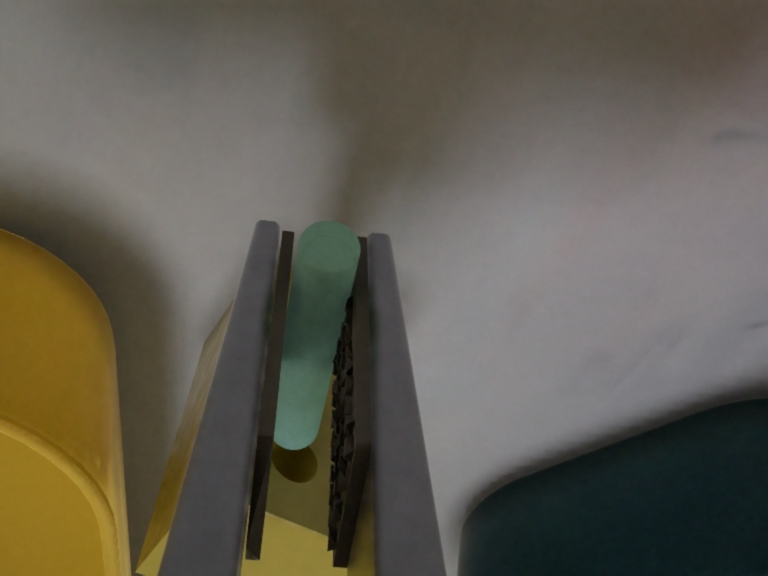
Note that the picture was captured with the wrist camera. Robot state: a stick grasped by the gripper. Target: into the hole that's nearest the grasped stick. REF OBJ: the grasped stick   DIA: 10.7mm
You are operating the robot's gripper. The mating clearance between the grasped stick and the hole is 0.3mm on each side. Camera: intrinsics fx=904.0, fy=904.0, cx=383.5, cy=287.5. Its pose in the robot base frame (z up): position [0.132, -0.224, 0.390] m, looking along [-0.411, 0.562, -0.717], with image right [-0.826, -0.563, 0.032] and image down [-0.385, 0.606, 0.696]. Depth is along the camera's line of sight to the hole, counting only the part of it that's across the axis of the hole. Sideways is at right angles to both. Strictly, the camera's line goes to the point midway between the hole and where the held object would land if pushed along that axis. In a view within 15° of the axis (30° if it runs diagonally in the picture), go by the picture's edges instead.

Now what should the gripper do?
Swing the stick's back end 10 degrees to the right and 26 degrees further from the camera, pivoting on its leading end. Shift the stick 5 mm to the right and 1 mm nearer to the camera. Then guide it straight in.

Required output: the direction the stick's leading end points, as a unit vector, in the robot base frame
[-0.41, 0.87, -0.28]

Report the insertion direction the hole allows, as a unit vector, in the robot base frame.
[-0.05, 1.00, 0.00]

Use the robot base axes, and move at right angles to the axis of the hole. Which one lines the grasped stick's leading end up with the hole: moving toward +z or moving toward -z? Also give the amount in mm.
+z, 4 mm

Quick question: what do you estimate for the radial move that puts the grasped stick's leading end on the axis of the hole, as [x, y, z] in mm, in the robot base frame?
[-3.4, -0.2, 3.7]

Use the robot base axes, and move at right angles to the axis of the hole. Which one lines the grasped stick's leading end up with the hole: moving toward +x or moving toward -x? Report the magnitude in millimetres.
-x, 3 mm

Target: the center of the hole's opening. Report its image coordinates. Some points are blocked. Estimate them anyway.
[294, 459]

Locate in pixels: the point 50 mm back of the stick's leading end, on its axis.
[315, 318]

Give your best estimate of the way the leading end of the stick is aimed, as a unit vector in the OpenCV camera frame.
[-0.16, 0.49, 0.86]

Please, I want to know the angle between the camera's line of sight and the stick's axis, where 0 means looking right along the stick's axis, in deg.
21 degrees

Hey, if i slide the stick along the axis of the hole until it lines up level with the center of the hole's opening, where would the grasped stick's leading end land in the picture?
[281, 441]

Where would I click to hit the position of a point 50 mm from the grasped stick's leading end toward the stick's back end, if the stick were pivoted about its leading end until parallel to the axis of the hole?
[420, 280]

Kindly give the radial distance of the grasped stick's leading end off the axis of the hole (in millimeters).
5 mm
